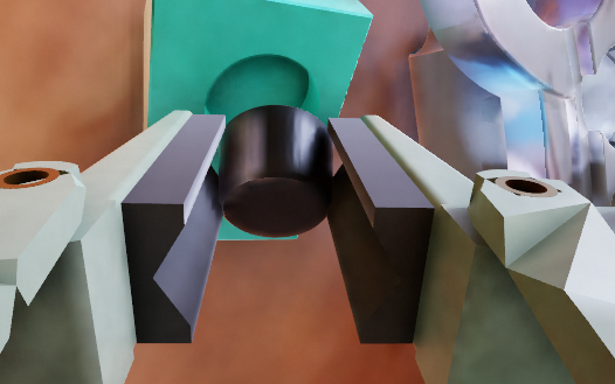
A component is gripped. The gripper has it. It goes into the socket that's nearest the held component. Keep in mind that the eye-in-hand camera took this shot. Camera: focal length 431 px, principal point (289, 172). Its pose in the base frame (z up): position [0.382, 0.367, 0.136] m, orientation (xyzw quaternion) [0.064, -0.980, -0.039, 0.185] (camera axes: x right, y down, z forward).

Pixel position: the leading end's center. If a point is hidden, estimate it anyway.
(276, 147)
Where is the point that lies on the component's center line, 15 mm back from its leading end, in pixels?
(275, 194)
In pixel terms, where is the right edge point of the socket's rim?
(318, 90)
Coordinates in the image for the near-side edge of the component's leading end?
(259, 104)
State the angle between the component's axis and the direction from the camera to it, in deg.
46.0 degrees
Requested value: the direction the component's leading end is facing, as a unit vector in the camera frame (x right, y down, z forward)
[-0.02, -0.76, 0.65]
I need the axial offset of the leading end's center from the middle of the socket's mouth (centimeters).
1.56 cm
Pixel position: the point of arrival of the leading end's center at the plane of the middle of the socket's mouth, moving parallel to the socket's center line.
(265, 114)
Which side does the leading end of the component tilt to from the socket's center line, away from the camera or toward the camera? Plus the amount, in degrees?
Toward, 6.4 degrees
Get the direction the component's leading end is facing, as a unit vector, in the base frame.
[-0.14, -0.71, -0.69]
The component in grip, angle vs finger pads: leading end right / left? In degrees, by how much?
Right, 0.1 degrees
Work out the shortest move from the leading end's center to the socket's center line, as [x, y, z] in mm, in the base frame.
[1.0, -1.5, 1.0]
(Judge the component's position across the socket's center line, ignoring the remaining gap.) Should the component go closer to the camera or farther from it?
Closer
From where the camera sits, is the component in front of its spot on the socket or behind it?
behind
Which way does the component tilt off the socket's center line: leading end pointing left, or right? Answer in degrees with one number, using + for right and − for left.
13.6
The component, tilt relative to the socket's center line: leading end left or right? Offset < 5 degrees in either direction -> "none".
Right
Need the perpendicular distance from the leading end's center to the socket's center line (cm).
0.21 cm
